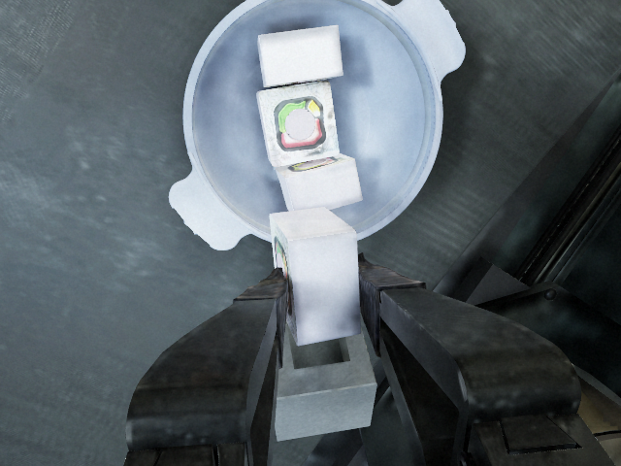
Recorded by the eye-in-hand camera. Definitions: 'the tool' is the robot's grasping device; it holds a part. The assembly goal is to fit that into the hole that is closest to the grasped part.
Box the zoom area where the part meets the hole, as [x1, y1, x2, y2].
[130, 86, 510, 466]
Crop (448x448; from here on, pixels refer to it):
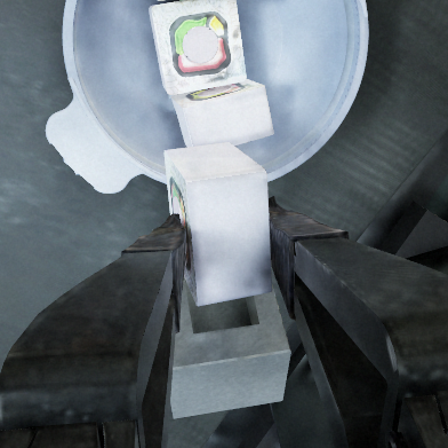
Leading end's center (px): [218, 271]
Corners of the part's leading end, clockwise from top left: [174, 252], [234, 242], [272, 294], [197, 309]
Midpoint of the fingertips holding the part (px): [222, 218]
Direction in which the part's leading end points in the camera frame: [0.07, 0.96, 0.28]
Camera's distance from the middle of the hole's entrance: 20.2 cm
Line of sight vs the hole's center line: 34.5°
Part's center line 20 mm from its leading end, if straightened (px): [217, 230]
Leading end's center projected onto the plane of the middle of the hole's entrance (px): [219, 325]
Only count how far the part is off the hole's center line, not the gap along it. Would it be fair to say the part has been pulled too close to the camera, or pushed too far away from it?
pulled
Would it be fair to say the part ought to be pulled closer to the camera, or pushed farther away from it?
pushed
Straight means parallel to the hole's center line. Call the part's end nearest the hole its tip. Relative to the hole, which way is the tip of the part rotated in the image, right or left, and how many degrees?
Right, 2.7 degrees
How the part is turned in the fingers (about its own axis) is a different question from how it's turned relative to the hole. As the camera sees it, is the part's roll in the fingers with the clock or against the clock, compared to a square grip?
against the clock
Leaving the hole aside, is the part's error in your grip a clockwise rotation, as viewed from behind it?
No
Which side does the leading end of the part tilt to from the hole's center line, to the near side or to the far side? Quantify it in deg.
27.0° to the near side
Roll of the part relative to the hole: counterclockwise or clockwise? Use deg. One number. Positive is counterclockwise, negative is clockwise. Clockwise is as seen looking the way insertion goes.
6.6
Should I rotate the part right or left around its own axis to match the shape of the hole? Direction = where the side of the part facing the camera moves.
Left
